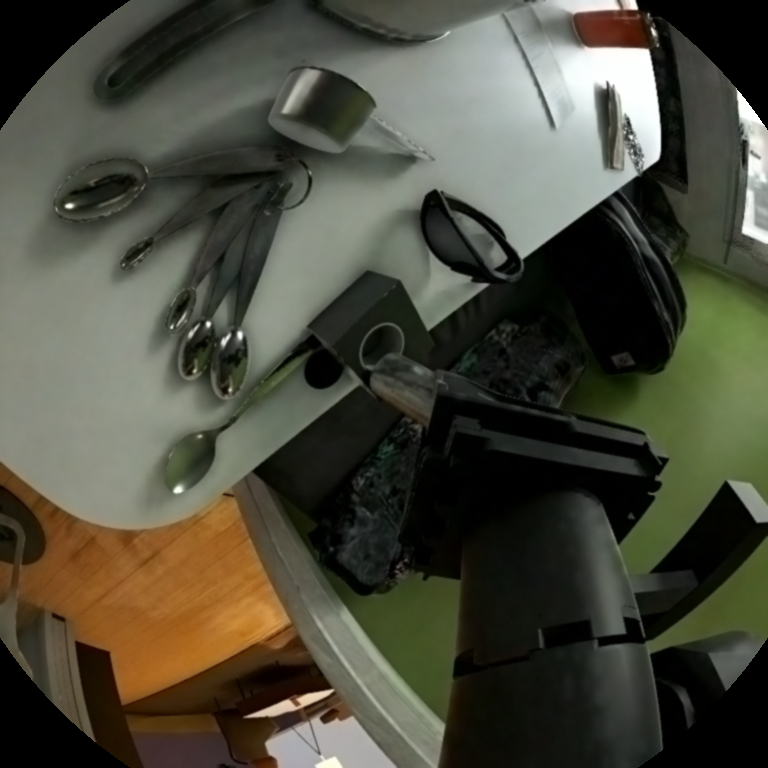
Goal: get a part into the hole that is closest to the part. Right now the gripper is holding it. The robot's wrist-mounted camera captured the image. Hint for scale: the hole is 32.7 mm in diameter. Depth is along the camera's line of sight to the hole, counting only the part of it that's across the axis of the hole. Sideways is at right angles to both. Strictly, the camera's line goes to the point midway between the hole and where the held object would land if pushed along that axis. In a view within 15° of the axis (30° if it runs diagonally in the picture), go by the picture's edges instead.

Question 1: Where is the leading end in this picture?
(388, 374)

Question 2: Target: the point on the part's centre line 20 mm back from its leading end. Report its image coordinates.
(408, 386)

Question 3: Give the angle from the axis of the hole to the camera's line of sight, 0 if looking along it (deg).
42

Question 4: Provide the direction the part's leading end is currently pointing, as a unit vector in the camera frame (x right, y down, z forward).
[-0.66, -0.42, 0.63]

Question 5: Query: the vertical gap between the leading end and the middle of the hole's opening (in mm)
2.6

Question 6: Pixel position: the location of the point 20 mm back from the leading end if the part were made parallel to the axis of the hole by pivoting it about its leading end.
(406, 387)

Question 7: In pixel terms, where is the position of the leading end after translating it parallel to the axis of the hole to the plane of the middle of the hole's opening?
(385, 372)

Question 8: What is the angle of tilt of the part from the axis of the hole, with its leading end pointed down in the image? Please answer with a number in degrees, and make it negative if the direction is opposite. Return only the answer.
3

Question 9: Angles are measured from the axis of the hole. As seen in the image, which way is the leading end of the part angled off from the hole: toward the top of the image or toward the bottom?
bottom

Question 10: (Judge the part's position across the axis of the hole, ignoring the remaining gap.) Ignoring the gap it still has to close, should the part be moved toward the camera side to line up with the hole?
Yes

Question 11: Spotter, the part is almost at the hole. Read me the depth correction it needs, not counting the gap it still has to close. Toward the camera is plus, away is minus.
+14.9 mm

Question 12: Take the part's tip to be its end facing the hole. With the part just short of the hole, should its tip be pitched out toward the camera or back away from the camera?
Back away from the camera

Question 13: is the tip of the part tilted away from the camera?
no

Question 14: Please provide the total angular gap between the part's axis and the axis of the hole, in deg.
6
